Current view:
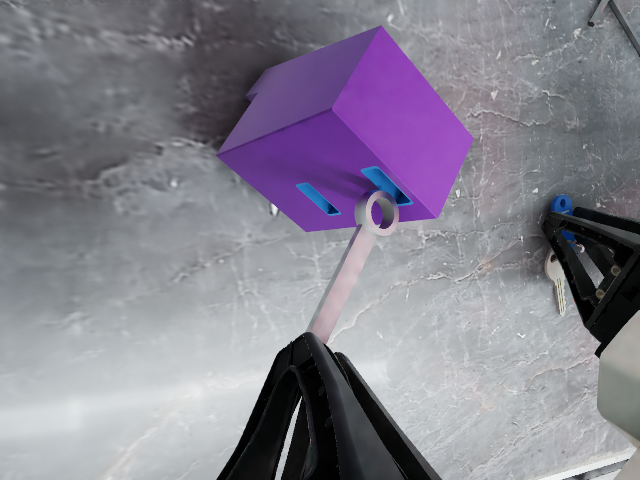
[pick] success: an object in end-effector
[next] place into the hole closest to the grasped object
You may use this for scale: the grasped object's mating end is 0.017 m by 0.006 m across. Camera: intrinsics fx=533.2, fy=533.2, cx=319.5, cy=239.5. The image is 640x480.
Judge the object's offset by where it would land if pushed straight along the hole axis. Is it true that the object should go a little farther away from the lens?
No
